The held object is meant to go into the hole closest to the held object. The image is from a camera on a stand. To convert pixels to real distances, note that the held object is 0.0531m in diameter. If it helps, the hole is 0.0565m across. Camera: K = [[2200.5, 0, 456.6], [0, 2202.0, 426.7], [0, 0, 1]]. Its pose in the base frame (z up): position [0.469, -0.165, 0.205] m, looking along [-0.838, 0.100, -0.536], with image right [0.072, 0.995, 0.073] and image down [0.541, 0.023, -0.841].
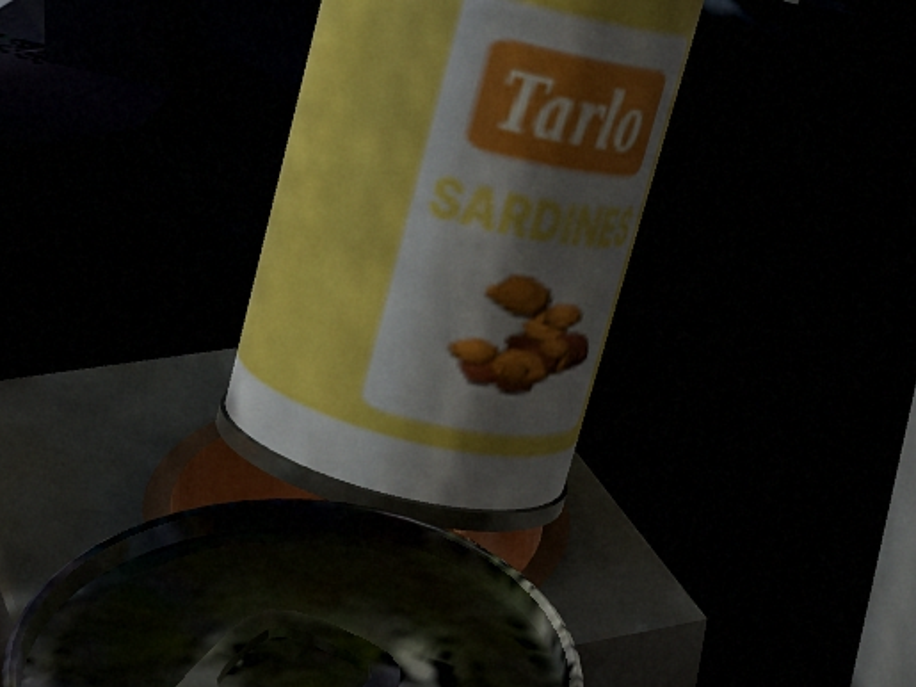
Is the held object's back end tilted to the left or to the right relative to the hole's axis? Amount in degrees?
11° right
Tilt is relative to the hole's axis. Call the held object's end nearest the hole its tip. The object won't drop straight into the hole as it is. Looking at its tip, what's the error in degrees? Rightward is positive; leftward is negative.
-11°
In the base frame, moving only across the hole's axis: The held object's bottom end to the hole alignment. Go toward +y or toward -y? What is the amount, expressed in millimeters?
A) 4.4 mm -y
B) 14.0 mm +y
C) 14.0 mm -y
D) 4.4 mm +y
A
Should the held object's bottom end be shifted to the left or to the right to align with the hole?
left
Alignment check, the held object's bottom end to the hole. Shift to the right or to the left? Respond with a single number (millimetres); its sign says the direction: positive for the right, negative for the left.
-4.5
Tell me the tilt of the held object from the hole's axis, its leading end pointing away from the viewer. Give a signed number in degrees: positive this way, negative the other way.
-16
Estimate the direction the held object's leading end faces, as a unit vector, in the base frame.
[0.26, -0.20, -0.95]
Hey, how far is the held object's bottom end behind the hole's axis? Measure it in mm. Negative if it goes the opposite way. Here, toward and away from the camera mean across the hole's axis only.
-1.7
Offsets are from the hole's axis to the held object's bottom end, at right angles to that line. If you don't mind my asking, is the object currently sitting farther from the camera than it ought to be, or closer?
closer
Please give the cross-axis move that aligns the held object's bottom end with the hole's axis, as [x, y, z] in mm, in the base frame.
[-2.0, -4.4, 0.0]
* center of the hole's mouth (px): (357, 507)
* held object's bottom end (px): (390, 459)
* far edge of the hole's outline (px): (364, 408)
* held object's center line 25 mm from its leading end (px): (432, 301)
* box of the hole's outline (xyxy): [170, 408, 542, 622]
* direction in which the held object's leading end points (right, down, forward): [-0.25, 0.93, 0.27]
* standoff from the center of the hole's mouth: 10.2 mm
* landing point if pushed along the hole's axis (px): (386, 515)
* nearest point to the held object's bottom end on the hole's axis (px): (360, 451)
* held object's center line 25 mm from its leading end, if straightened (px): (400, 314)
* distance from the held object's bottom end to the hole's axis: 4.8 mm
